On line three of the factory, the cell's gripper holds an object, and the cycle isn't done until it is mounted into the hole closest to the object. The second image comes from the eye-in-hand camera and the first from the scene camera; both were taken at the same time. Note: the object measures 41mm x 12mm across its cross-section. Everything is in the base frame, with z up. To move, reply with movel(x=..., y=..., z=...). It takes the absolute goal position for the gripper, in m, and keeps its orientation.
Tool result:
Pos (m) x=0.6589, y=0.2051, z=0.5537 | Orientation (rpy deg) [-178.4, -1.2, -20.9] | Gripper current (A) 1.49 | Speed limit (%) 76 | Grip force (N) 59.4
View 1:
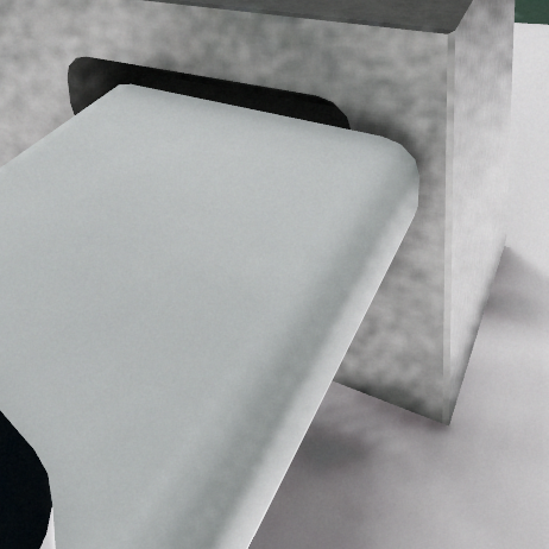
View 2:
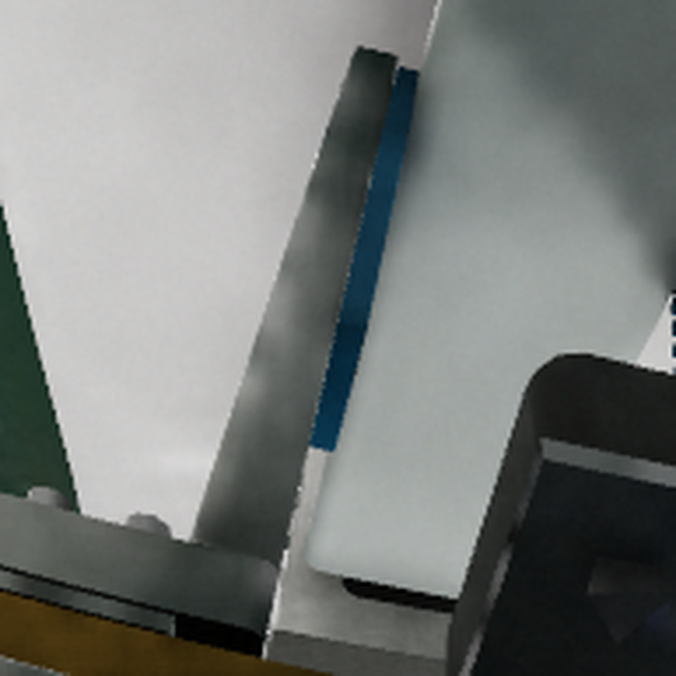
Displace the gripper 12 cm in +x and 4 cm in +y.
movel(x=0.7789, y=0.2451, z=0.5537)
